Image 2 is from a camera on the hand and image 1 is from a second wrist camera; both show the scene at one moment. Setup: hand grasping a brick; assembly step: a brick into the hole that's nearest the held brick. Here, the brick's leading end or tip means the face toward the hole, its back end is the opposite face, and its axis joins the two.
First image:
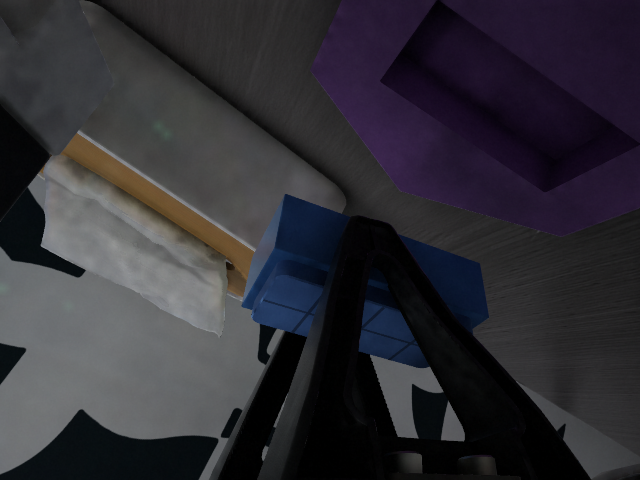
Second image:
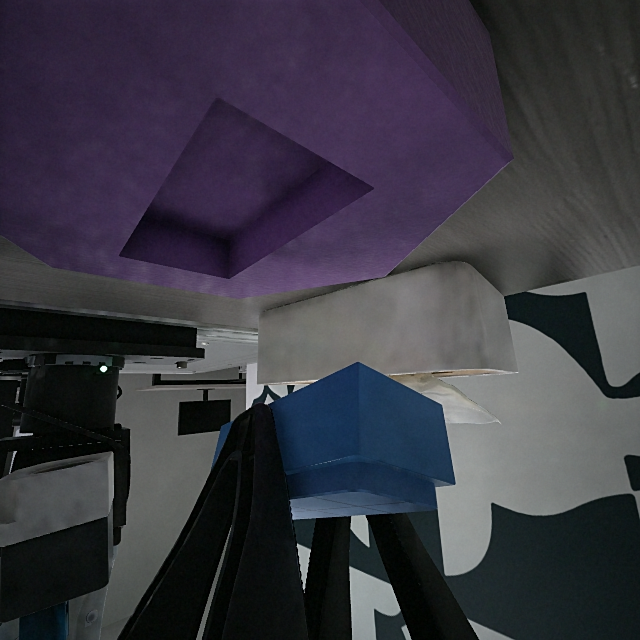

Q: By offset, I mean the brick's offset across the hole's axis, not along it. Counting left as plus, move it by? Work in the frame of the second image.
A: 24.0 mm
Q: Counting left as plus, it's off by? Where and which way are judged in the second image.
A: -24.0 mm
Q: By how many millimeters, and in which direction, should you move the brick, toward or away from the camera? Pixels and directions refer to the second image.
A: 26.0 mm toward the camera
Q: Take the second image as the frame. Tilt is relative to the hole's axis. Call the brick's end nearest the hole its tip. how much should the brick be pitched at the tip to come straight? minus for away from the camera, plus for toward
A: +23°
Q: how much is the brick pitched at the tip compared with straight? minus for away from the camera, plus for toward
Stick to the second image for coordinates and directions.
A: -23°
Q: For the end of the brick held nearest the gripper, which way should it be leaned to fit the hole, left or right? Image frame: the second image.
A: right
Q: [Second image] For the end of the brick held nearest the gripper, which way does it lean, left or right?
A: left
